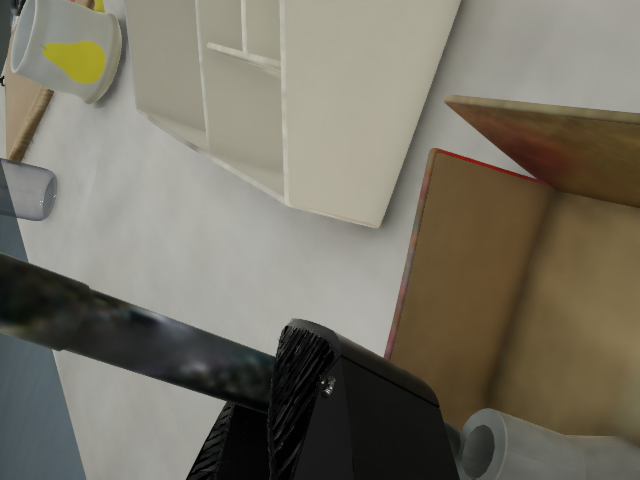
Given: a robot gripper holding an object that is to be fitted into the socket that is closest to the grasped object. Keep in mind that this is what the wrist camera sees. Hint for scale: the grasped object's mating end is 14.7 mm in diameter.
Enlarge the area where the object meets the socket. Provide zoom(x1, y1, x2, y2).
zoom(400, 340, 540, 480)
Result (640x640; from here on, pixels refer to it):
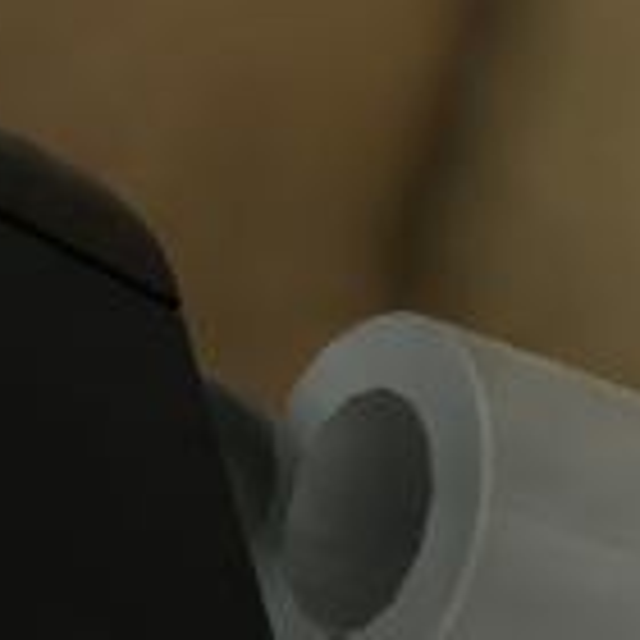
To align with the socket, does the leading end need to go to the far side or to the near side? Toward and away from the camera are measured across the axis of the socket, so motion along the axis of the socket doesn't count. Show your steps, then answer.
Leading end at (217, 484), socket at (356, 509)
Gap along the axis ≈ 1.6 mm
Pushed straight in, it lands at (237, 490)
Its miss has a component of 120.2 px to the far side
Scale that way ≈ 8.28 px/mm
Offset = 120.2 / 8.28 = 14.5 mm
So: Near side
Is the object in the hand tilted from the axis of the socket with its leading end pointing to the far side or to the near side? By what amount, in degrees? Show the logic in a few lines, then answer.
Leading end at (217, 484)
10 mm back along its center line: (113, 448)
If it were straight, that would be at (91, 441)
The difference has a component of 18.6 px to the near side
At about 7.3 px/mm, that's 18.6 / 7.3 = 2.5 mm
Its back end leans asin(2.5 / 10) = 14° that way, so its leading end points to the far side
So: Far side, 14°
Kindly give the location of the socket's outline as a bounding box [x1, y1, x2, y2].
[286, 388, 432, 633]
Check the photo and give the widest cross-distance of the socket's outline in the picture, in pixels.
252 px
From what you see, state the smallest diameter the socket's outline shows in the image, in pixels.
138 px
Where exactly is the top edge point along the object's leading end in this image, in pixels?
(245, 386)
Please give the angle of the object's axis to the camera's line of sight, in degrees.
45°
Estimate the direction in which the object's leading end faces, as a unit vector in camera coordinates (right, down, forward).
[0.78, 0.38, 0.49]
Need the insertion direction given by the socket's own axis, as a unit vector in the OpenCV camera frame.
[0.89, 0.37, 0.26]
